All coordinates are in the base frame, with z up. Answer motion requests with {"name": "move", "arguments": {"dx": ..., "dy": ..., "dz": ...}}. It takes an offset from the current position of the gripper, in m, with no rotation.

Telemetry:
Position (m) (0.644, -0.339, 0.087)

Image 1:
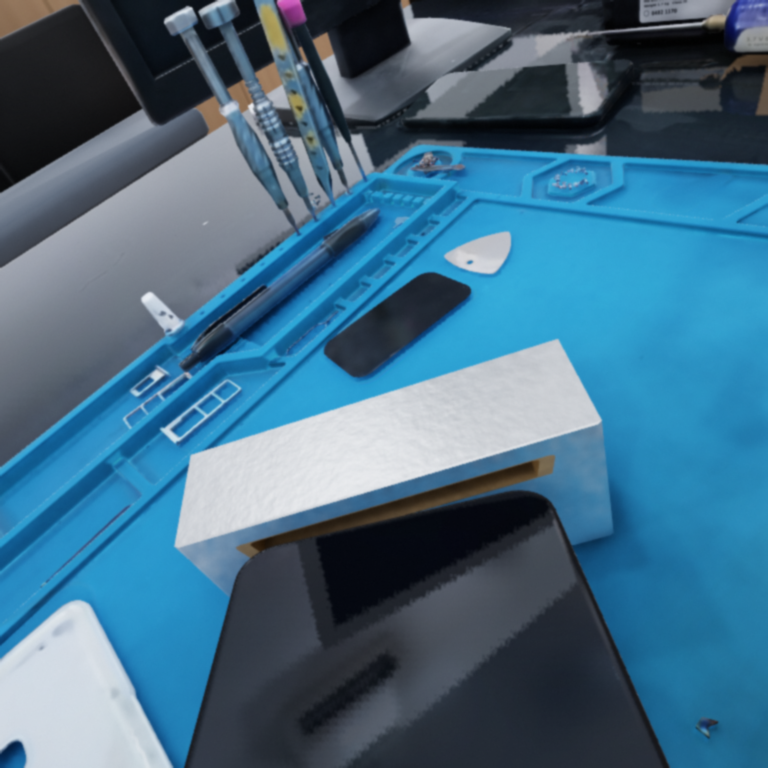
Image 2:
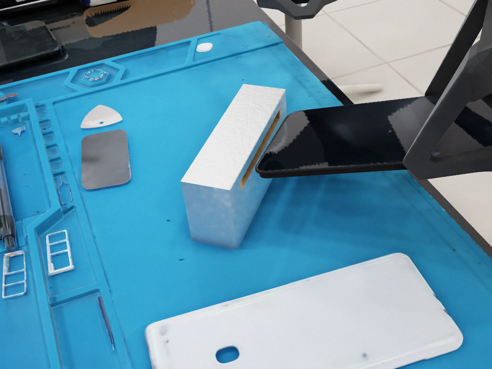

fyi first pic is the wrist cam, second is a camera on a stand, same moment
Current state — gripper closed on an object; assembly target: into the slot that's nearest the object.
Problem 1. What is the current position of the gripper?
(0.644, -0.339, 0.087)
